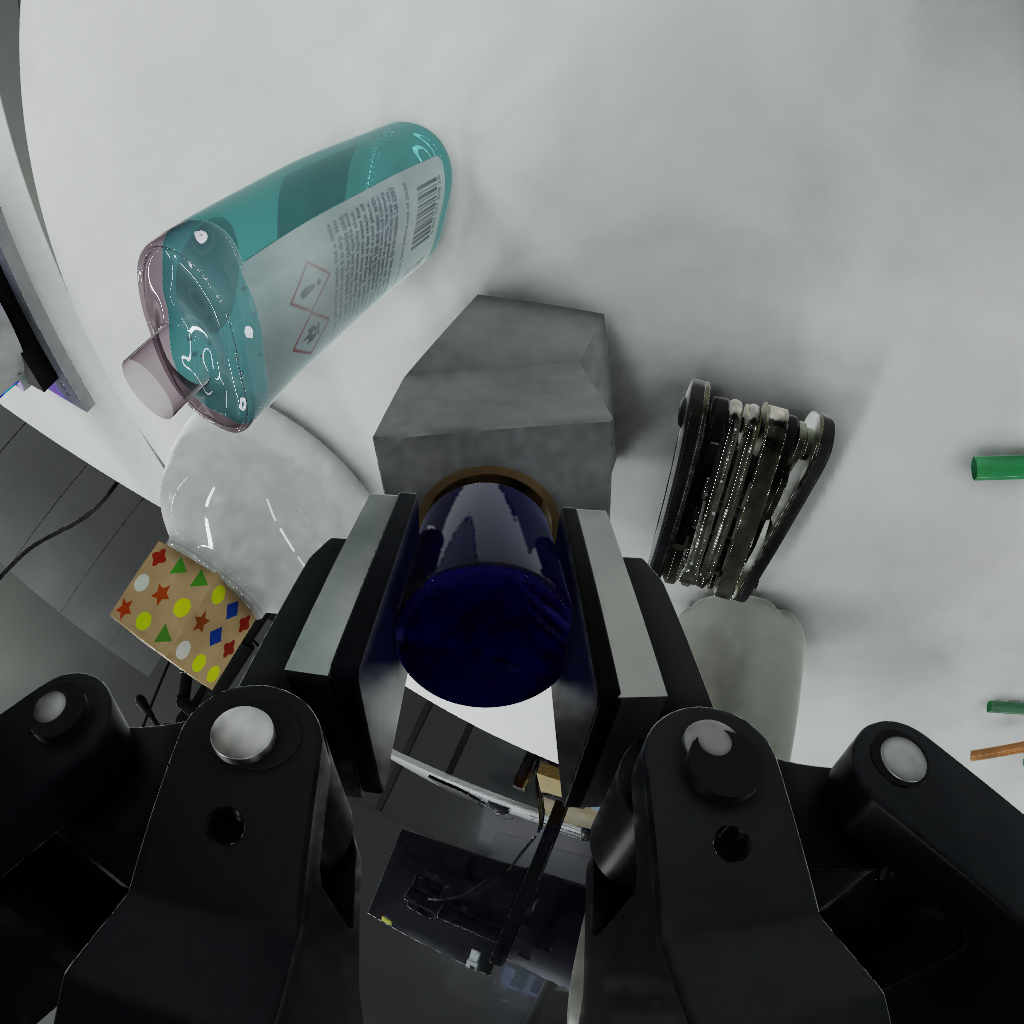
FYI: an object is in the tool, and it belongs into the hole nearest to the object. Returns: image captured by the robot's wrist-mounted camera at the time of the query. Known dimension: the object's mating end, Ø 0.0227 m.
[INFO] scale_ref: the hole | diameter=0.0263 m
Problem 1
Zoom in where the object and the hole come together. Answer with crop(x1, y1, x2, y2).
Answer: crop(200, 300, 630, 730)
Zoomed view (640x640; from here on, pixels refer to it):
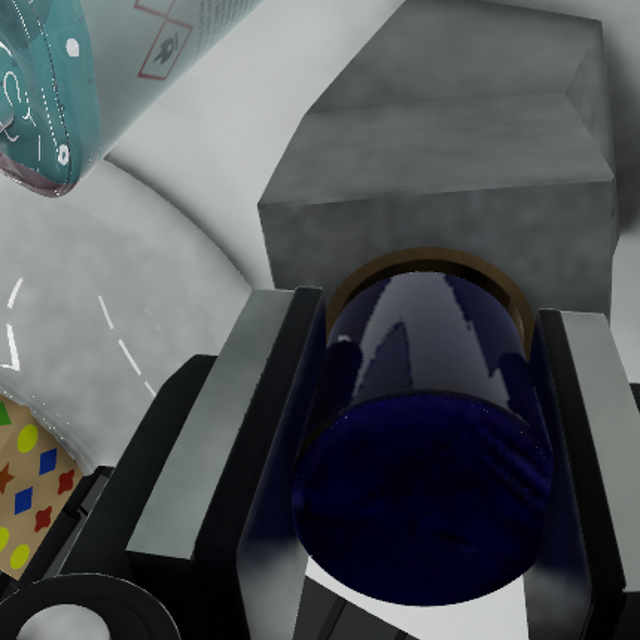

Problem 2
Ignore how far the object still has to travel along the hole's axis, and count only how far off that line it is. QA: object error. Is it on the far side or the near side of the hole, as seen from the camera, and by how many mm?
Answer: Near side, 9 mm

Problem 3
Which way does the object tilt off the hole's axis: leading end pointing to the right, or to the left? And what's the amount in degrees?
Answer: 0°

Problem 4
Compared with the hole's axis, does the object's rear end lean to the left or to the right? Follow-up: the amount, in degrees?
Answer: 0°

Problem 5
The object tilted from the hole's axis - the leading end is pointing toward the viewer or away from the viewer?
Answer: Away
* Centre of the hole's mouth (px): [428, 343]
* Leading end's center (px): [424, 362]
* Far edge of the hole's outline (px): [428, 417]
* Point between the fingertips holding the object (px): [431, 373]
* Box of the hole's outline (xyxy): [334, 259, 523, 417]
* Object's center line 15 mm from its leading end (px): [425, 436]
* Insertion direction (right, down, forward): [-0.04, -0.53, 0.85]
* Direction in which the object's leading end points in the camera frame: [-0.05, -0.41, 0.91]
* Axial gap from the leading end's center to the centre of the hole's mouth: 17 mm
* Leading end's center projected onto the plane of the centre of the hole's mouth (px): [425, 286]
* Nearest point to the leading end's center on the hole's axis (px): [428, 424]
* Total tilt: 8°
